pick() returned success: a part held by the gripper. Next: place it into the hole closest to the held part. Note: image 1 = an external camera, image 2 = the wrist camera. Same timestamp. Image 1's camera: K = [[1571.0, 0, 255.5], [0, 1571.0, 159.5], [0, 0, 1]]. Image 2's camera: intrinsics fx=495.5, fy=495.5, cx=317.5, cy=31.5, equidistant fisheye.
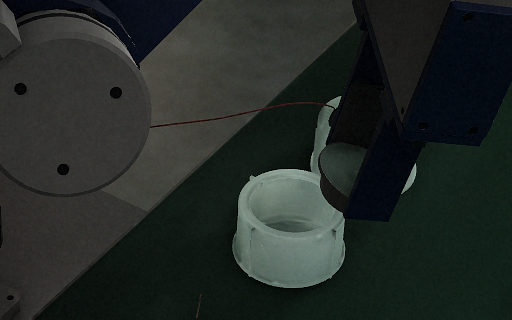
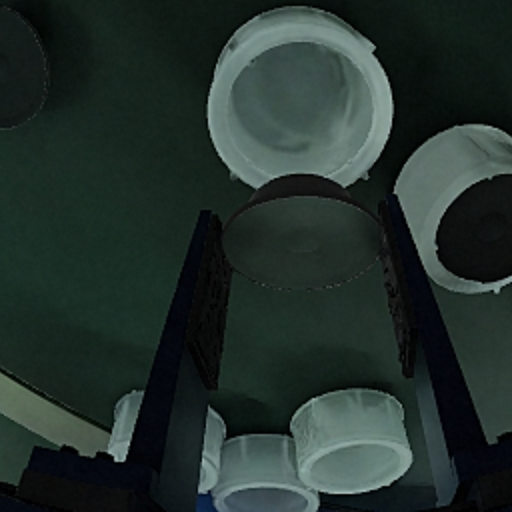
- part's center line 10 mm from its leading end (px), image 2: (301, 226)
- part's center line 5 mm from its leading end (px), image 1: (348, 191)
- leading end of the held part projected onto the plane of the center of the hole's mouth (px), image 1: (344, 204)
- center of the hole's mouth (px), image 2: (301, 115)
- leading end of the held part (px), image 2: (300, 204)
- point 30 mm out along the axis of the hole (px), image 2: (307, 147)
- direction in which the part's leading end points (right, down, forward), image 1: [-0.40, 0.70, 0.59]
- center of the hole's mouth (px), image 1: (292, 202)
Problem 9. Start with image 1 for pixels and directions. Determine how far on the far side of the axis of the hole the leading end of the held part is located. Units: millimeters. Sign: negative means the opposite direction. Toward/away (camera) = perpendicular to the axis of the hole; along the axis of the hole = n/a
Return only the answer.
3.3
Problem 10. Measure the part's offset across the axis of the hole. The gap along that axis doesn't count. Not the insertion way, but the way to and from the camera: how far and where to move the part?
3.3 mm closer to the camera
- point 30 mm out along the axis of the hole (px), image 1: (295, 163)
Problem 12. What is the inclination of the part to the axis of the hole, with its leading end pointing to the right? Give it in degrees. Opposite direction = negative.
-21.2
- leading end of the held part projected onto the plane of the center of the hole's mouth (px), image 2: (299, 197)
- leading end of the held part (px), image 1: (345, 197)
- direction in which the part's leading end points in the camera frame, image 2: [-0.06, -0.48, 0.88]
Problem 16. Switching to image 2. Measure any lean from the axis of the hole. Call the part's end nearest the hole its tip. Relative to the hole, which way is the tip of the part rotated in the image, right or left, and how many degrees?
Right, 3.8 degrees
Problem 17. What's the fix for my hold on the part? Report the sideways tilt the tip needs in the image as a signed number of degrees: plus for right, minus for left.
-3.8°
